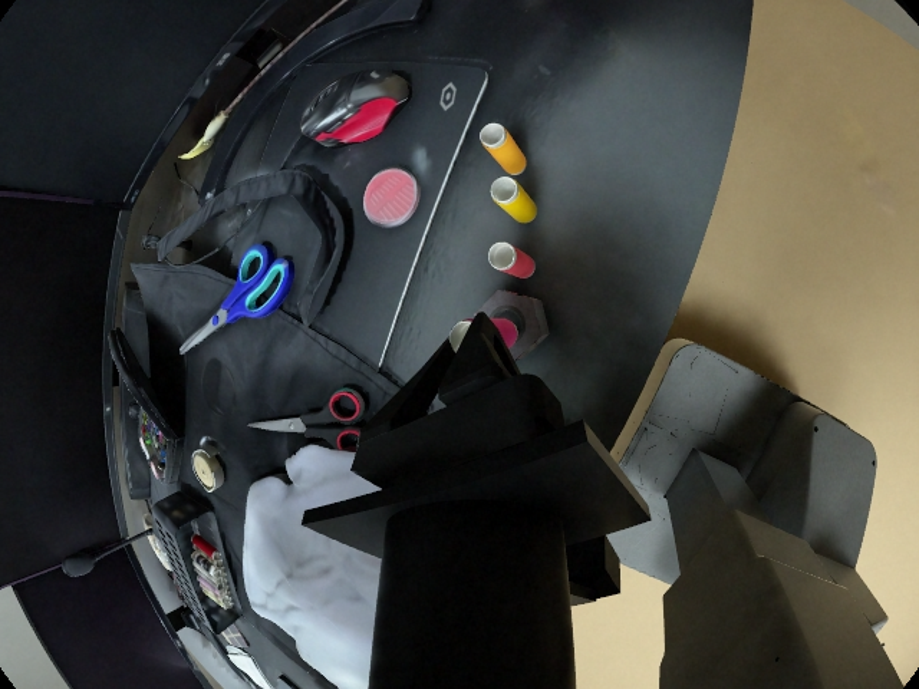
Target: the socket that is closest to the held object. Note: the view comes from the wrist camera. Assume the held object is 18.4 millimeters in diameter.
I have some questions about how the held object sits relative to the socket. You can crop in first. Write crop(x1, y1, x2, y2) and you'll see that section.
crop(440, 250, 590, 400)
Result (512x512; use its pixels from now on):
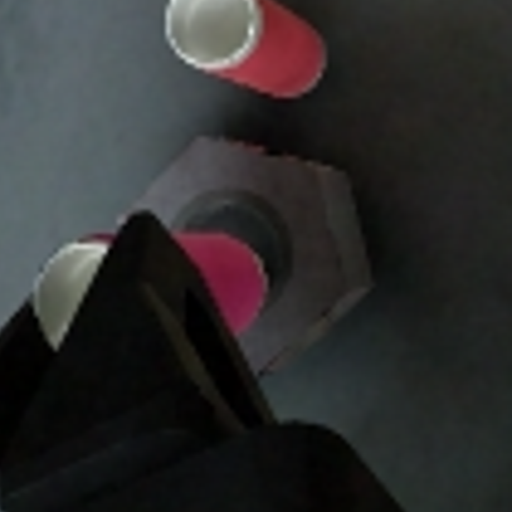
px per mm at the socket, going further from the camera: 4.9
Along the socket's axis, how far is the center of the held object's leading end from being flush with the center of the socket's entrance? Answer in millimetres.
Hard to tell from this far: roughly 13 to 40 mm. A closer look would help.
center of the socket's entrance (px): [227, 255]
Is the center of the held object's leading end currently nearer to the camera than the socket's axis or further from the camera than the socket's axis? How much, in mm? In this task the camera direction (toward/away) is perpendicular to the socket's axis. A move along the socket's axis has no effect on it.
nearer, 5.3 mm
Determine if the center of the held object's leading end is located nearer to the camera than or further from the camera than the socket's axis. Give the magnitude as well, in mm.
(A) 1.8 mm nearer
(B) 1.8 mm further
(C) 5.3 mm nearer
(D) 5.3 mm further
C
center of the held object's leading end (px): [220, 285]
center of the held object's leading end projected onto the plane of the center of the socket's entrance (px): [257, 279]
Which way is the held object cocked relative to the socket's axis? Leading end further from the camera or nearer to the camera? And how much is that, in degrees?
Unclear from this view: probably between 16 degrees nearer and 27 degrees further. A closer look or another angle would help.
